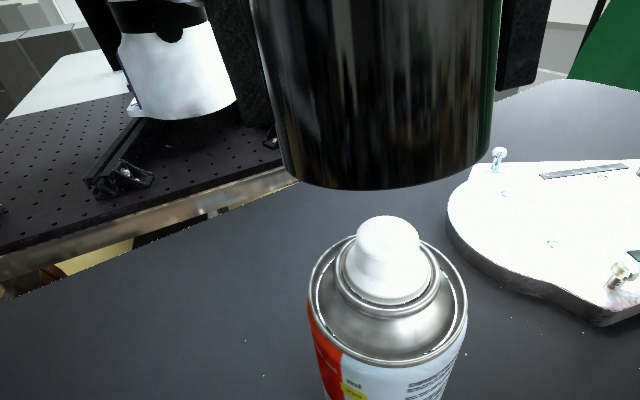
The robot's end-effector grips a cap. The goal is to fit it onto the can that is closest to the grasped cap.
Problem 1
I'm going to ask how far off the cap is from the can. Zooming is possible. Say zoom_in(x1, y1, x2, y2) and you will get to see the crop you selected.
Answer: zoom_in(180, 20, 540, 380)
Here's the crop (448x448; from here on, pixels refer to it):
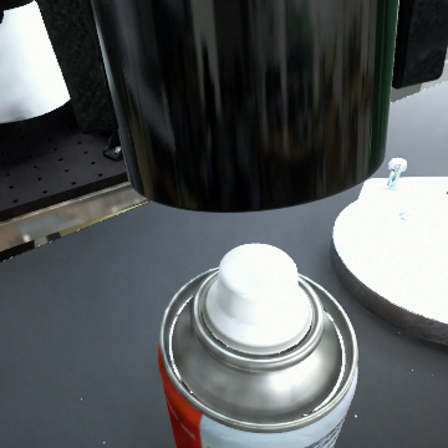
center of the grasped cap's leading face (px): (247, 154)
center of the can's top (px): (257, 267)
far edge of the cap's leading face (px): (251, 119)
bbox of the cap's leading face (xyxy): [128, 117, 385, 213]
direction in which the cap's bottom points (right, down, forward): [0.16, 0.86, 0.49]
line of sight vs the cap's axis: 69°
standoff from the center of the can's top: 21.3 mm
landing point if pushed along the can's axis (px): (245, 229)
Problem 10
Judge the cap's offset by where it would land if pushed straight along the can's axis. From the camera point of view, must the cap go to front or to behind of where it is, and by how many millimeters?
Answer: To front, 13.1 mm
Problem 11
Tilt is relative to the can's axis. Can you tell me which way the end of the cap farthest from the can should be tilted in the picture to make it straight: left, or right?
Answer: Right
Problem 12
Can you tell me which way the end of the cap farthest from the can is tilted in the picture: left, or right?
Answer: Left
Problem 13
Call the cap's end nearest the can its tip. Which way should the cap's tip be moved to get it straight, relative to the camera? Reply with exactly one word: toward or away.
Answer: away
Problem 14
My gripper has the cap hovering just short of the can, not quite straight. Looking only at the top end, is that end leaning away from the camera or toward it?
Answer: Away from the camera.
